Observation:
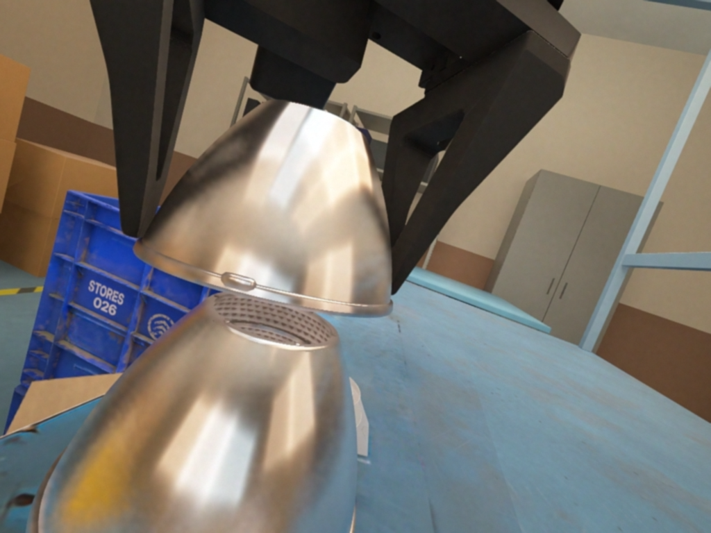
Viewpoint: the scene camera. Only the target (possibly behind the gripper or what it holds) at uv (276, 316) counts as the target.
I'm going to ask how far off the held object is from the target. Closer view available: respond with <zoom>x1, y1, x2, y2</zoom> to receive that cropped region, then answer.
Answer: <zoom>130, 120, 500, 490</zoom>
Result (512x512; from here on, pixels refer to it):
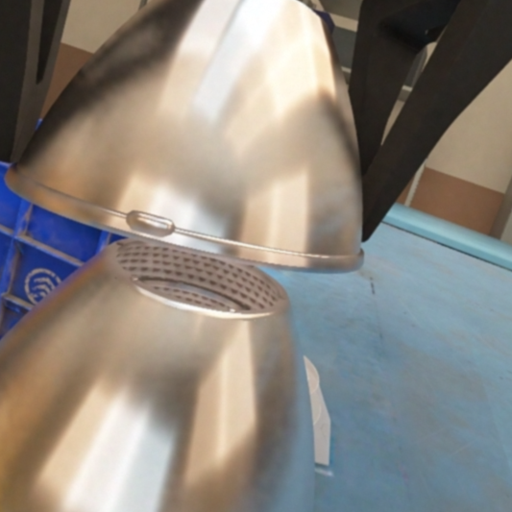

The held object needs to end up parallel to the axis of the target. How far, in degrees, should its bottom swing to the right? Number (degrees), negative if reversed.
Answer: -3

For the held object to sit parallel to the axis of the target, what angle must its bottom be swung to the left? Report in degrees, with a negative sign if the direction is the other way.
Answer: 3

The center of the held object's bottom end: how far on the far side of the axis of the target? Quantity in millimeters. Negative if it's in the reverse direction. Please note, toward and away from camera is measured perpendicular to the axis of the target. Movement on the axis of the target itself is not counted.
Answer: 19.9

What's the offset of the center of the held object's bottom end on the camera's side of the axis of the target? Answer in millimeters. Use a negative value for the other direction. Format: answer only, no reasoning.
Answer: -19.9

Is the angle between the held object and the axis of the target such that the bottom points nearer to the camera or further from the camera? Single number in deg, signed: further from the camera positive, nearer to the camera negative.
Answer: -4

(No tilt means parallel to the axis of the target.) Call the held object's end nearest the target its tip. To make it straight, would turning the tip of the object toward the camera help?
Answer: No

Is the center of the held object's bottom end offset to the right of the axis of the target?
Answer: No

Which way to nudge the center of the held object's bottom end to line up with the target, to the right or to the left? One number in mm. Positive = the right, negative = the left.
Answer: 3.2
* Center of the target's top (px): (202, 271)
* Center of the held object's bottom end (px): (201, 217)
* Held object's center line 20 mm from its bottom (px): (225, 127)
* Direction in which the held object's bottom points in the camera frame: [-0.27, 0.96, 0.05]
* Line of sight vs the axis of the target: 71°
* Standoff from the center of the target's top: 4.6 mm
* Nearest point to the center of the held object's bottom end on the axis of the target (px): (210, 246)
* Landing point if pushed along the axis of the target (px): (195, 238)
